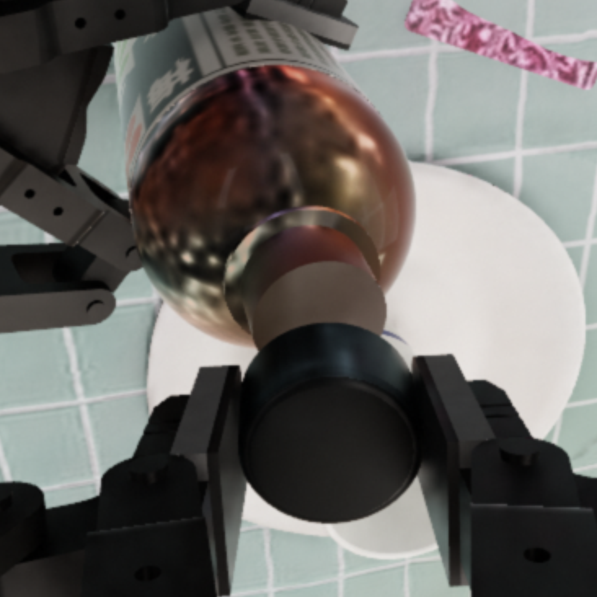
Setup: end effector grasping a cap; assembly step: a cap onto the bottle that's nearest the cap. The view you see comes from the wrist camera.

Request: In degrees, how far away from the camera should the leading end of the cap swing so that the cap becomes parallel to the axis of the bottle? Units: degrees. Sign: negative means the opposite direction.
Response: -8
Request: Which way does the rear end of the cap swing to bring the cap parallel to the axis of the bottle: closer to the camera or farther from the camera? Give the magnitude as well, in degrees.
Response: farther, 8 degrees
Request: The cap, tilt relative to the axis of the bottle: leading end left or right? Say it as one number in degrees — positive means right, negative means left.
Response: +9
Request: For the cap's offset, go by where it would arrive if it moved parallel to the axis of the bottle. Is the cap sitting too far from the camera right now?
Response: Yes
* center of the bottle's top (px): (320, 321)
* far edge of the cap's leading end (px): (352, 464)
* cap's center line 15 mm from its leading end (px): (331, 449)
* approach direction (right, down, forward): [-0.20, -0.49, 0.85]
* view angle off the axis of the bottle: 36 degrees
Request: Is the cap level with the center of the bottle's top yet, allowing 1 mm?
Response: no
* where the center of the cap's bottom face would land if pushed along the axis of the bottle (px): (314, 364)
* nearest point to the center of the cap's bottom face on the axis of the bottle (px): (333, 353)
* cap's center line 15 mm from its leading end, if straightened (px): (348, 454)
